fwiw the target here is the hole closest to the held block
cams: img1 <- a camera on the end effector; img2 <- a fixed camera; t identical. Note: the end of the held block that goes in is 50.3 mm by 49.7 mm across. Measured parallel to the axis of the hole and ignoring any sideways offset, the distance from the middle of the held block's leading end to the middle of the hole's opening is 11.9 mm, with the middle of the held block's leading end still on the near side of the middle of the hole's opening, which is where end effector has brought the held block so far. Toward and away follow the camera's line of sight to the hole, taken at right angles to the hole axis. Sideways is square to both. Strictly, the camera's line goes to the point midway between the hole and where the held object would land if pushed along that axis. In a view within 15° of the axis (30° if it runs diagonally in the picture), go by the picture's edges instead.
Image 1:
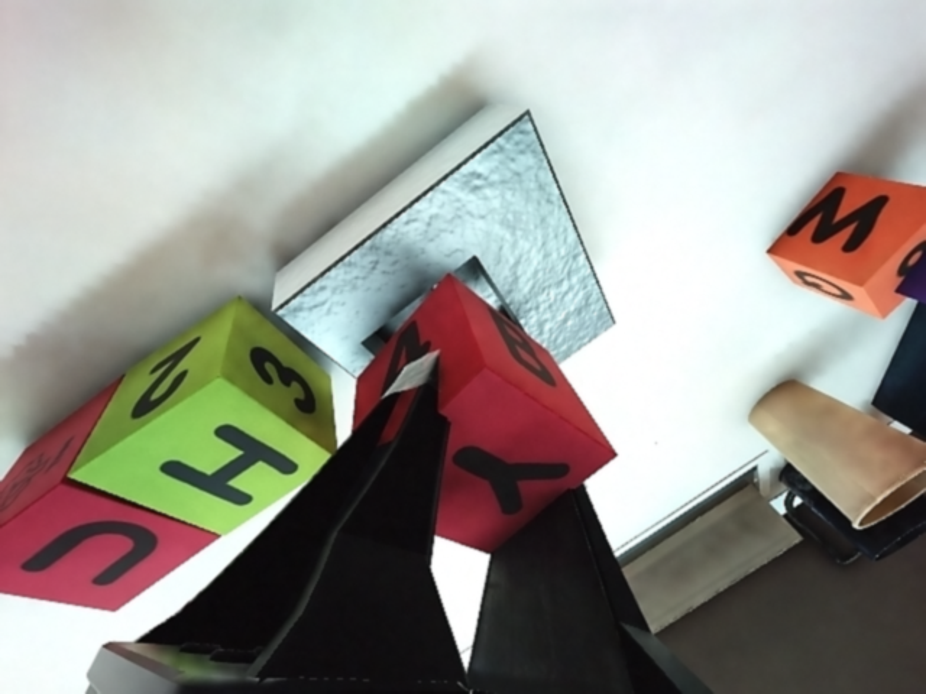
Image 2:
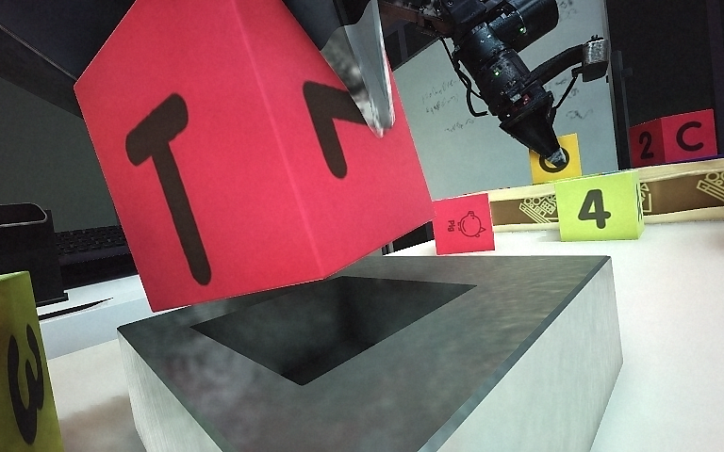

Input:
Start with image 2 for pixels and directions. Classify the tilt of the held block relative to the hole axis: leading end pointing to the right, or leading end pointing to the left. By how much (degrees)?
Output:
9 degrees right

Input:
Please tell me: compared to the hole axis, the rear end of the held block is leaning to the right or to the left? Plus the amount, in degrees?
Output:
9 degrees left

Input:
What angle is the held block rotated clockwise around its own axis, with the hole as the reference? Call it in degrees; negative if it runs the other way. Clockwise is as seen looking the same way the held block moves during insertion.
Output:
-15

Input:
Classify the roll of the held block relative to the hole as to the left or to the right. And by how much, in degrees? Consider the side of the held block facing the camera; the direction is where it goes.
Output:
15 degrees right

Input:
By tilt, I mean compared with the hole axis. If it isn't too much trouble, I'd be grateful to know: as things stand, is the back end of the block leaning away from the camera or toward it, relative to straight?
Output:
Away
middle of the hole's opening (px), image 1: (454, 343)
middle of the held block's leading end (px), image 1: (455, 363)
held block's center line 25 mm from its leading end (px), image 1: (468, 410)
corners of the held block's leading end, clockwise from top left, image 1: (448, 271), (548, 351), (460, 434), (355, 377)
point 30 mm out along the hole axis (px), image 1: (483, 393)
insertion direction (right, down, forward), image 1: [-0.32, -0.54, 0.77]
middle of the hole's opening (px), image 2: (331, 306)
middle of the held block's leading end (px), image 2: (308, 261)
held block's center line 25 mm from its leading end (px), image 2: (275, 160)
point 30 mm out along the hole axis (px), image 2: (311, 184)
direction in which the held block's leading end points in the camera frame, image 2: [0.30, 0.95, 0.04]
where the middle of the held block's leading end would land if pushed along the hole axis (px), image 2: (315, 309)
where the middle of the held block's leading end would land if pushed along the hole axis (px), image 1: (445, 345)
